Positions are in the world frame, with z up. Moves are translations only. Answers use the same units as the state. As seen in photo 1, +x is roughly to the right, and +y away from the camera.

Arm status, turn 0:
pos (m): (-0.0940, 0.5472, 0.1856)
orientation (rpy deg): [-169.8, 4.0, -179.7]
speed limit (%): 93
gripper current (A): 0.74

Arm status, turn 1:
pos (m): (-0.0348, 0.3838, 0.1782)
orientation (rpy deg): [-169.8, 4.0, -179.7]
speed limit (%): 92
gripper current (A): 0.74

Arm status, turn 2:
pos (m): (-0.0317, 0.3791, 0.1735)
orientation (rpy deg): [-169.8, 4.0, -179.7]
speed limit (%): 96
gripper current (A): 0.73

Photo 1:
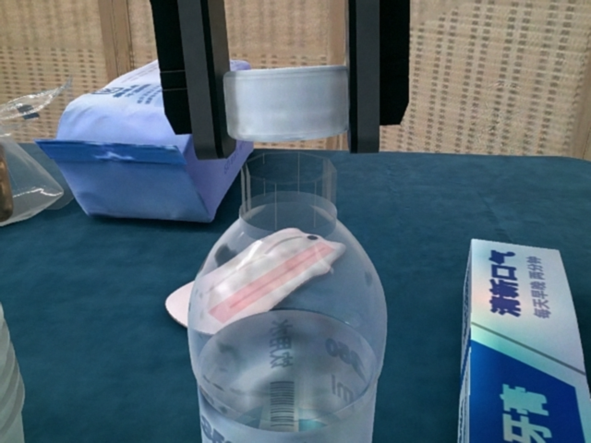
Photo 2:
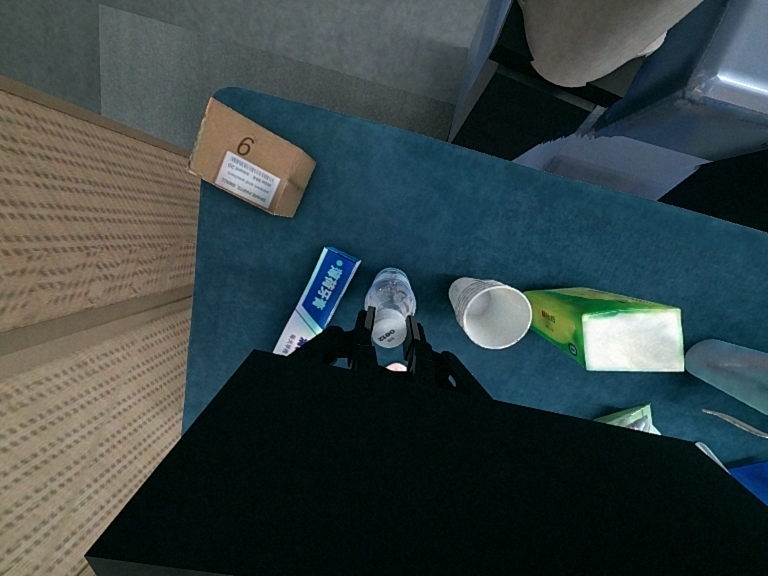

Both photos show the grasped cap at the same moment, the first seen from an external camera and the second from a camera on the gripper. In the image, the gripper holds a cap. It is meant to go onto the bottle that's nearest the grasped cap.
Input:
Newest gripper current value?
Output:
0.73 A

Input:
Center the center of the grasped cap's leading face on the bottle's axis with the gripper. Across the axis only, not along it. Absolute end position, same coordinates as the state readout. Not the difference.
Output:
(-0.0320, 0.3788, 0.1735)

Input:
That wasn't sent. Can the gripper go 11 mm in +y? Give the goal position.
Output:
(-0.0317, 0.3901, 0.1735)
